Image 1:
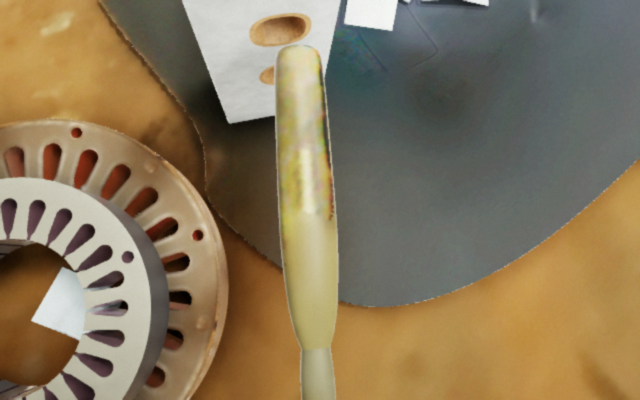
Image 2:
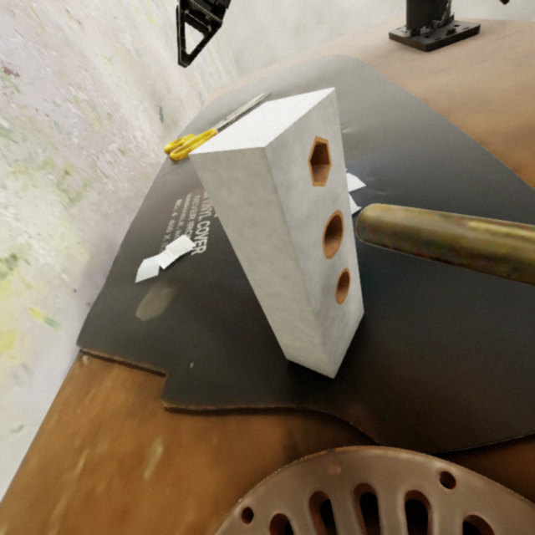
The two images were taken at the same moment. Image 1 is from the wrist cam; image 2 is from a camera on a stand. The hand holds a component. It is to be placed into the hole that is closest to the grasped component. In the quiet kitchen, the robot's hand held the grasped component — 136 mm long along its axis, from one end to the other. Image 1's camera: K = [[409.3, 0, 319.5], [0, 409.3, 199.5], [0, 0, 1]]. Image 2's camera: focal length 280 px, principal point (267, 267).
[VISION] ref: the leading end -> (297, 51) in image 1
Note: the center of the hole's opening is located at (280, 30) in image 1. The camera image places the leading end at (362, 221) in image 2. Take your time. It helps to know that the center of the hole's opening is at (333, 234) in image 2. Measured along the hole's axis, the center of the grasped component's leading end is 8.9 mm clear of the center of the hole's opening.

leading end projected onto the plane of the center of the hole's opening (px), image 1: (290, 19)
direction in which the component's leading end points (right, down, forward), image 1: [-0.06, -0.99, 0.14]
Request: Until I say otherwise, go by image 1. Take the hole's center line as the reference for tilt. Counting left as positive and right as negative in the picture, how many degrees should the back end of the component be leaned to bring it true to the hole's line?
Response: -9°
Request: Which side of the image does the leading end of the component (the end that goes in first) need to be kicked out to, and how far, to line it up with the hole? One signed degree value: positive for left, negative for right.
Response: 9°
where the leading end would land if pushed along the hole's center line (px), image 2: (335, 219)
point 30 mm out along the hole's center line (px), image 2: (437, 246)
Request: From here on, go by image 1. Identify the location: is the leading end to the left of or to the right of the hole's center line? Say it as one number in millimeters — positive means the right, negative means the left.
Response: 3.1
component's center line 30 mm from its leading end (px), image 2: (477, 244)
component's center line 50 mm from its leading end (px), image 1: (308, 248)
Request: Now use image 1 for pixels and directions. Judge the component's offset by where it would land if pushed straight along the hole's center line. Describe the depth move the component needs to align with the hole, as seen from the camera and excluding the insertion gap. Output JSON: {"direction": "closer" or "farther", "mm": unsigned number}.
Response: {"direction": "farther", "mm": 4.0}
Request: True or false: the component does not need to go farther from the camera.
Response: False
